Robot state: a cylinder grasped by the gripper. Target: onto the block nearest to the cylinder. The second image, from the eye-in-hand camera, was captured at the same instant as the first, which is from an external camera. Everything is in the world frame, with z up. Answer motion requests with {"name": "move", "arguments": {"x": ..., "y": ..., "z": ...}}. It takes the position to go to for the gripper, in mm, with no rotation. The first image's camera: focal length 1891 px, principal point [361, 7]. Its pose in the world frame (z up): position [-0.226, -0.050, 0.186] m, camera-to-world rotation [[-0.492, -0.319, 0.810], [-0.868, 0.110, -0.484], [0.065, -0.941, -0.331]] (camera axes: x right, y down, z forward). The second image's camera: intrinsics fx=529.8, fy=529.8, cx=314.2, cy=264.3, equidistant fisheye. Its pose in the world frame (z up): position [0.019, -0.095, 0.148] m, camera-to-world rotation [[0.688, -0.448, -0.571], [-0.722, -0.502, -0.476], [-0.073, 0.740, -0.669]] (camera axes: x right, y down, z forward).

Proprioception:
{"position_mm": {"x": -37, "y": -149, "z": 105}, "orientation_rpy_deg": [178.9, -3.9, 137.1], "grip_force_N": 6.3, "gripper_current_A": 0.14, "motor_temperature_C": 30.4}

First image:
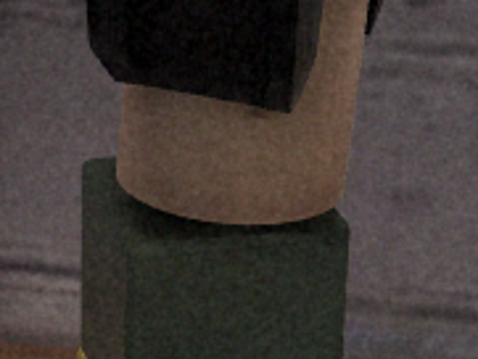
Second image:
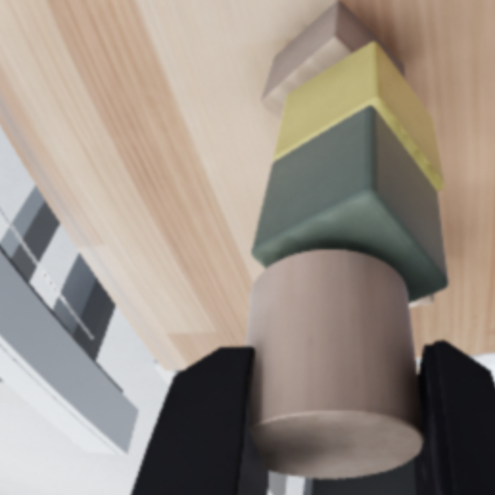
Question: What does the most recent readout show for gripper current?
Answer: 0.14 A

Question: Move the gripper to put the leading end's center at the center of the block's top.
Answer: {"name": "move", "arguments": {"x": -32, "y": -149, "z": 101}}
